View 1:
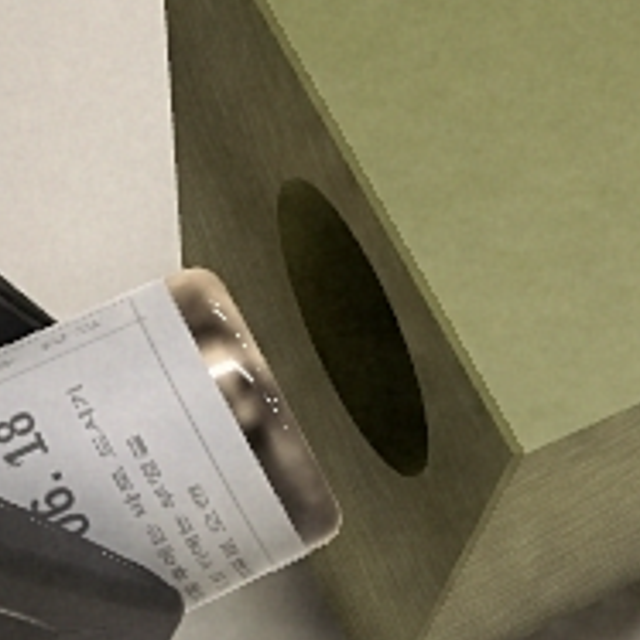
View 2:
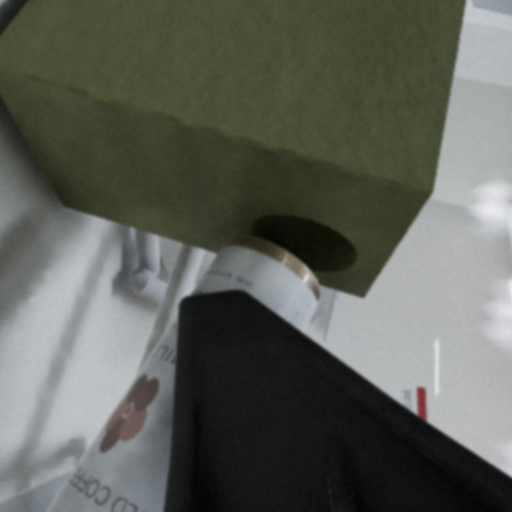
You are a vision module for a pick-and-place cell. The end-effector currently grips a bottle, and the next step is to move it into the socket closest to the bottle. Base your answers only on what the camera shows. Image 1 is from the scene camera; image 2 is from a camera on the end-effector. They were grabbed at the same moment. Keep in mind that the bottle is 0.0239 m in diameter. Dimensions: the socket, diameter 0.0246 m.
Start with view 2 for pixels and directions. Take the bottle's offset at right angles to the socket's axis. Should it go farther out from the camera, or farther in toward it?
Farther in toward the camera, 1.3 mm.
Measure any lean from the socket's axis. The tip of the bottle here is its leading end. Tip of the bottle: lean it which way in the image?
Left
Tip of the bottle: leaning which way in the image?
Right
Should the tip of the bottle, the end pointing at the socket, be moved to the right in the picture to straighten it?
No
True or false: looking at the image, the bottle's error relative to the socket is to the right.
False
